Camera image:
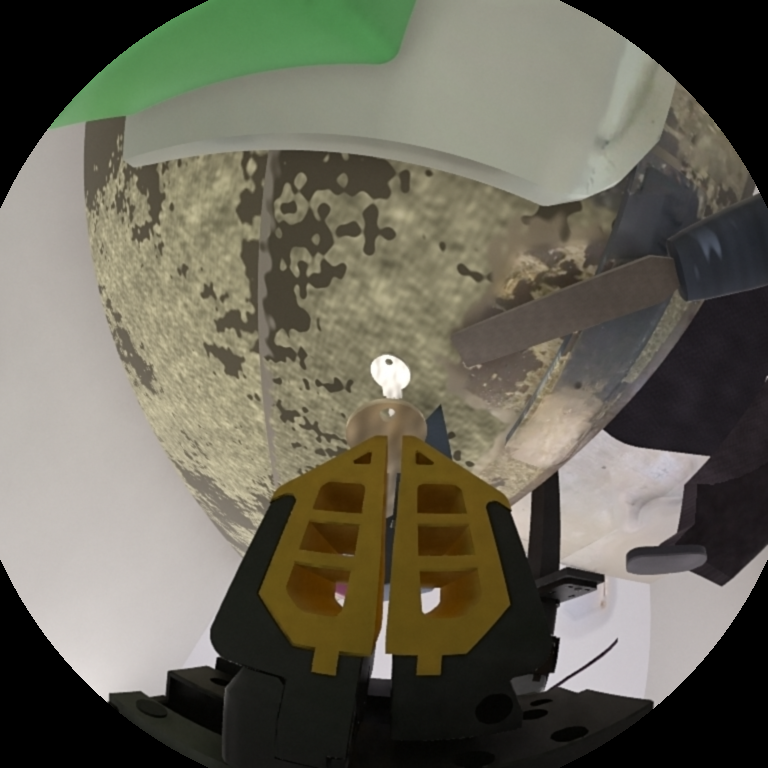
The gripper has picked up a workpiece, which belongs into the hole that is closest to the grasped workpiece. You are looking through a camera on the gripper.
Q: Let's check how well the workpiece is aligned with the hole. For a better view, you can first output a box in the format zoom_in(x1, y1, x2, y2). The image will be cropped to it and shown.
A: zoom_in(320, 440, 430, 550)
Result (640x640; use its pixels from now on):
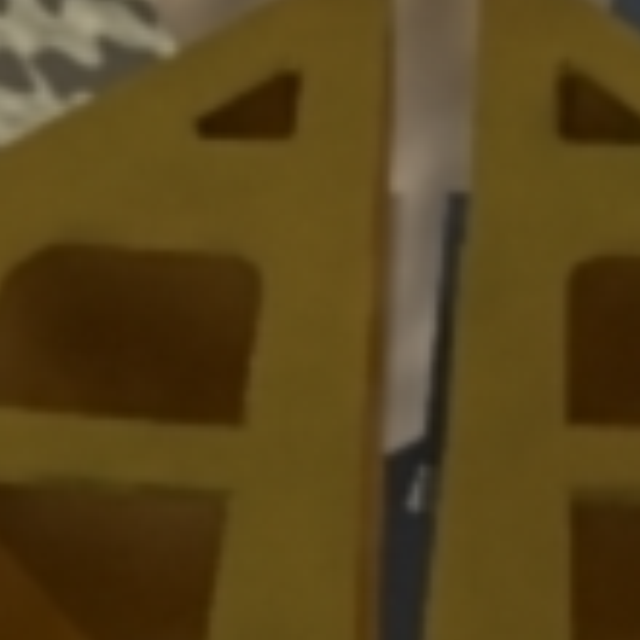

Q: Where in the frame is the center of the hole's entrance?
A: (482, 504)

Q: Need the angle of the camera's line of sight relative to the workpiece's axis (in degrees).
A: 31.2

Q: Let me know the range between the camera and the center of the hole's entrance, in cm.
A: 12.9 cm

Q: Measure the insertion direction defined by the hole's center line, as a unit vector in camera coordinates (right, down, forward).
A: [-0.03, 0.79, 0.61]

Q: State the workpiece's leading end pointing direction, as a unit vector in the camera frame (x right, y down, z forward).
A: [-0.02, 0.84, 0.54]

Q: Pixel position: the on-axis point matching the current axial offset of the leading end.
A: (485, 492)

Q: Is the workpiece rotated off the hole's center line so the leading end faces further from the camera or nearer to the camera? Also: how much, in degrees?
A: Hard to tell from this view: probably between 19.0° nearer and 11.0° further. I'd look again from closer, or from another side.

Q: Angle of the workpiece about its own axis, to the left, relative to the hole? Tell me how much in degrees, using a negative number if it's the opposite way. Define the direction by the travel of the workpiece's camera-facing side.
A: -21.8

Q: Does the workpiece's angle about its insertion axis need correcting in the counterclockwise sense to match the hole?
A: No.

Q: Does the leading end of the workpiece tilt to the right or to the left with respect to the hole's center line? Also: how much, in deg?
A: Can't tell exactly from this view: probably between 11.0° left and 18.0° right. A closer look or another angle would help.

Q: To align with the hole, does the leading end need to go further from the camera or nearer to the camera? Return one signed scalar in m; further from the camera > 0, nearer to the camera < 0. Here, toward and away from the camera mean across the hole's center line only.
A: -0.0026

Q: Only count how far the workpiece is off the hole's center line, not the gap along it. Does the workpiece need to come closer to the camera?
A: Yes.

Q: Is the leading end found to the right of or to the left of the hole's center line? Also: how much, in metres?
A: 0.0089 m left

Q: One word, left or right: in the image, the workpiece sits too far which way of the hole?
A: left

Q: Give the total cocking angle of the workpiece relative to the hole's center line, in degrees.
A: 5.3
